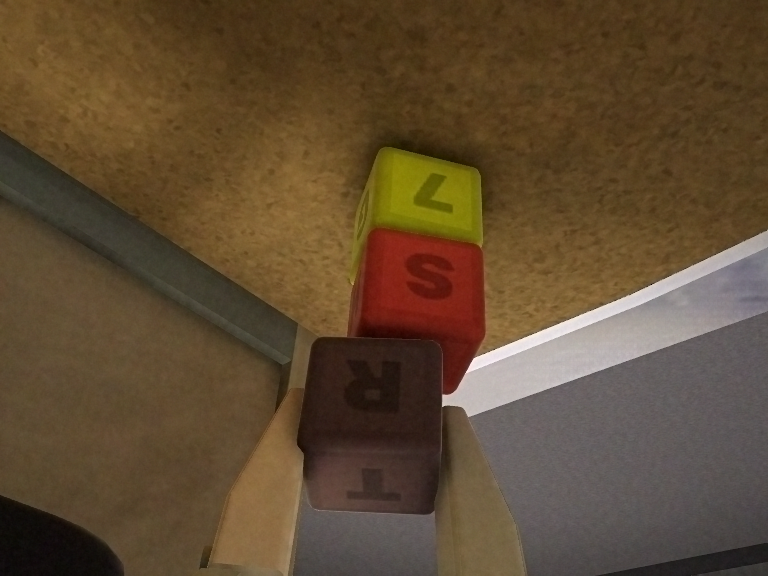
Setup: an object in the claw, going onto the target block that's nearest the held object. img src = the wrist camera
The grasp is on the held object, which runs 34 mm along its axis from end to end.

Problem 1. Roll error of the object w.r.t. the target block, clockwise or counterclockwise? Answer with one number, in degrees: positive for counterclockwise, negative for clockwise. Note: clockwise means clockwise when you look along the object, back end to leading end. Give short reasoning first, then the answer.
Across its leading end, its midline runs from (318, 370) to (438, 374)
Matched to the target block, that would run from (319, 362) to (436, 382)
So it's rolled about 13° counterclockwise
=> 13
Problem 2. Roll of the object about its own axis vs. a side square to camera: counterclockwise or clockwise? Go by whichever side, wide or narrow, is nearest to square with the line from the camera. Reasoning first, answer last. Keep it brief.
Across its leading end, its midline runs from (318, 370) to (438, 374)
Square to the camera, that would run from (318, 367) to (438, 377)
So it's rolled about 4° counterclockwise
=> counterclockwise
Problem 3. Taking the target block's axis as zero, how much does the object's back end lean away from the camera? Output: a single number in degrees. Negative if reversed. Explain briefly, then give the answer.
If it were straight, the object would be seen about 58° from end-on
It's seen about 53° from end-on
Its back end leans 58 - 53 = 5° closer to the camera, so its leading end points farther from the camera
=> -5
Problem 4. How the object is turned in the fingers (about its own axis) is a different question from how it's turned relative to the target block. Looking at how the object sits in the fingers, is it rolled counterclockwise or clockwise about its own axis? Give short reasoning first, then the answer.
Across its leading end, its midline runs from (318, 370) to (438, 374)
Square in the fingers, that would run from (318, 365) to (437, 379)
So it's rolled about 8° counterclockwise
=> counterclockwise
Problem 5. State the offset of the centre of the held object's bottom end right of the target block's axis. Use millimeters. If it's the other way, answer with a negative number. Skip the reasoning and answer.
-9.0
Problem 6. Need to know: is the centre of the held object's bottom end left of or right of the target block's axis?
left
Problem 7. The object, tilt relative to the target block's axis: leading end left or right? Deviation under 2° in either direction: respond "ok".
ok
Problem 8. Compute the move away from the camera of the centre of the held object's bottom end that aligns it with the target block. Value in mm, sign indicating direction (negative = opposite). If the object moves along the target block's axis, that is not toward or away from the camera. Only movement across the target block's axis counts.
0.4
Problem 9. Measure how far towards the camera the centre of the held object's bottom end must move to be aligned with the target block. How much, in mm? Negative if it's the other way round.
-0.4
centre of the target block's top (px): (411, 362)
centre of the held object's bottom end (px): (378, 372)
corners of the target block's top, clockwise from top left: (365, 320), (484, 339), (452, 398), (345, 382)
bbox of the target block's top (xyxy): [345, 320, 484, 398]
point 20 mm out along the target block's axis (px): (409, 426)
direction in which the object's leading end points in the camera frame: [0.06, -0.73, 0.68]
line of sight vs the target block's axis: 57°
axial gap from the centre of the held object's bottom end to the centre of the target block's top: 4.1 mm
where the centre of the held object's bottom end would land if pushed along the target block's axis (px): (379, 359)
